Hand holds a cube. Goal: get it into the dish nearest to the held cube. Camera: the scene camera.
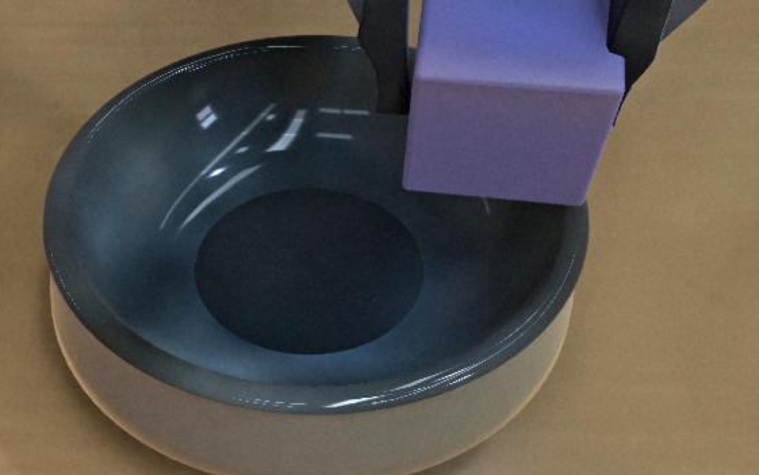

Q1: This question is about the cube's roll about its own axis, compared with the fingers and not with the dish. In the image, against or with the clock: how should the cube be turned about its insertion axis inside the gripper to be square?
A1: against the clock

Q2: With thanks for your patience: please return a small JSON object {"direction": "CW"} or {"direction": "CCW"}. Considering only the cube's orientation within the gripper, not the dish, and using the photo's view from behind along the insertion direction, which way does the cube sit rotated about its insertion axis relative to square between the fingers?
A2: {"direction": "CW"}

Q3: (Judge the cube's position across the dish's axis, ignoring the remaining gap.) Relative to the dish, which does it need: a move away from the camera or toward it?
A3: toward

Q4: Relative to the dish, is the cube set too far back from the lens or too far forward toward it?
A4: Too far back from the lens, 13 mm.

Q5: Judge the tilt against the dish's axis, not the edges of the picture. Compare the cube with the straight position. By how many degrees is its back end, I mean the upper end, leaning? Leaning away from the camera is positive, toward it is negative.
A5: -12°

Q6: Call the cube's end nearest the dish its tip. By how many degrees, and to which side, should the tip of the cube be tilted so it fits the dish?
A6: 2° to the left

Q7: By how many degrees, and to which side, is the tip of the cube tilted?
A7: 2° to the right

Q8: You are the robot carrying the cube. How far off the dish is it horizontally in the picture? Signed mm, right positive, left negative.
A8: +30 mm

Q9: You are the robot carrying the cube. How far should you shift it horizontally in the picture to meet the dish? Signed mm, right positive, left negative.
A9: -30 mm
